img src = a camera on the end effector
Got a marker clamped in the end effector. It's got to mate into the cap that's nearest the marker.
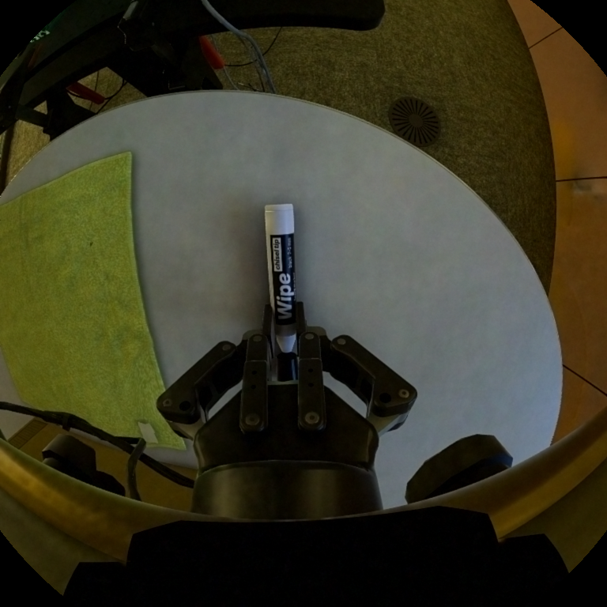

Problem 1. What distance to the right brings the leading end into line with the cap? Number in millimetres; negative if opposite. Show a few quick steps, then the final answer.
Leading end at [286, 349], cap at [286, 356]
Gap along the axis ≈ 3.7 mm
Pushed straight in, it lands at [287, 354]
Its miss has a component of 0.5 px to the right
Scale that way ≈ 1.28 px/mm
Offset = 0.5 / 1.28 = 0.4 mm
Answer: -0.4

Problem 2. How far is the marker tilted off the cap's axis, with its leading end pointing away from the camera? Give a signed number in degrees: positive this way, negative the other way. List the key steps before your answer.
If it were straight, the marker would be seen about 65° from end-on
It's seen about 58° from end-on
Its back end leans 65 - 58 = 7° nearer to the camera, so its leading end points further from the camera
Answer: +7

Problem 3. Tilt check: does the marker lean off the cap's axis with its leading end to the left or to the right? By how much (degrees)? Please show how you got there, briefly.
Leading end at [286, 349]
50 mm back along its center line: [283, 289]
If it were straight, that would be at [282, 287]
The difference has a component of 0.5 px to the right
At about 1.4 px/mm, that's 0.5 / 1.4 = 0.4 mm
Its back end leans asin(0.4 / 50) = 0° that way
Answer: 0 degrees

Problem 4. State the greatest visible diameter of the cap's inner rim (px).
19

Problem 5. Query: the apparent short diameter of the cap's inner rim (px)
8

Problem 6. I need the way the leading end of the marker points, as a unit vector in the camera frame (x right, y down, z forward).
[0.03, 0.93, 0.37]

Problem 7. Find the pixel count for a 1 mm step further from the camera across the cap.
0.6

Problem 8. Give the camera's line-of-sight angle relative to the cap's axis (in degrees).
64
